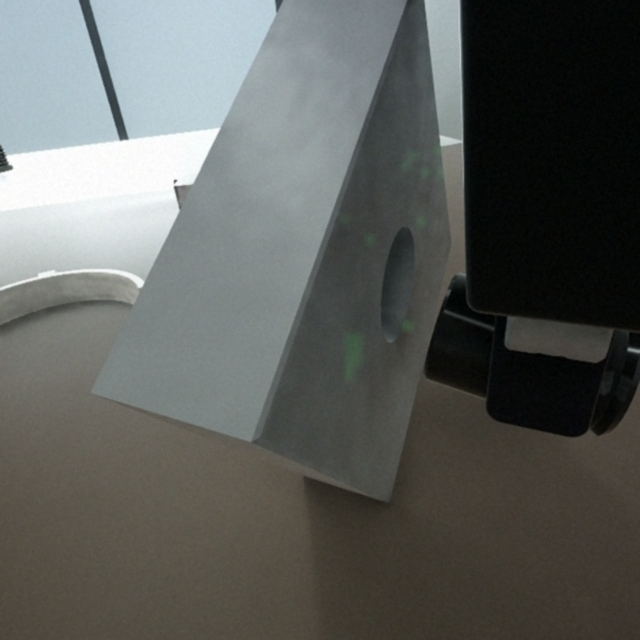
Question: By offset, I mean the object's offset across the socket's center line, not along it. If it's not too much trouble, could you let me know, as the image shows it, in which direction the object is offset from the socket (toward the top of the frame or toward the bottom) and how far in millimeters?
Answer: Toward the bottom of the frame, 9 mm
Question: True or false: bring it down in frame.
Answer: False
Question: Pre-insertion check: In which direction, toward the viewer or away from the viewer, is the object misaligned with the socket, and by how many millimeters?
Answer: Away from the viewer, 6 mm
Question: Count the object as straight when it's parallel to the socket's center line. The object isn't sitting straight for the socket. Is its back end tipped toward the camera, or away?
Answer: Away
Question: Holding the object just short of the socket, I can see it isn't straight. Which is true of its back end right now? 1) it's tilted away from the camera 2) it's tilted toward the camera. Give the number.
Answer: 1
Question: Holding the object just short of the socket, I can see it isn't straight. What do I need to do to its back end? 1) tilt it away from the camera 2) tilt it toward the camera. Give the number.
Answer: 2
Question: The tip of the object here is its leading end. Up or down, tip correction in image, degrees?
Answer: Down 8°
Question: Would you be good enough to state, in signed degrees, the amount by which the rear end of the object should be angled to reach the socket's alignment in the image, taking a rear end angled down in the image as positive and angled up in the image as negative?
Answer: -8°
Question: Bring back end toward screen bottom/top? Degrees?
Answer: Toward screen top, 8°
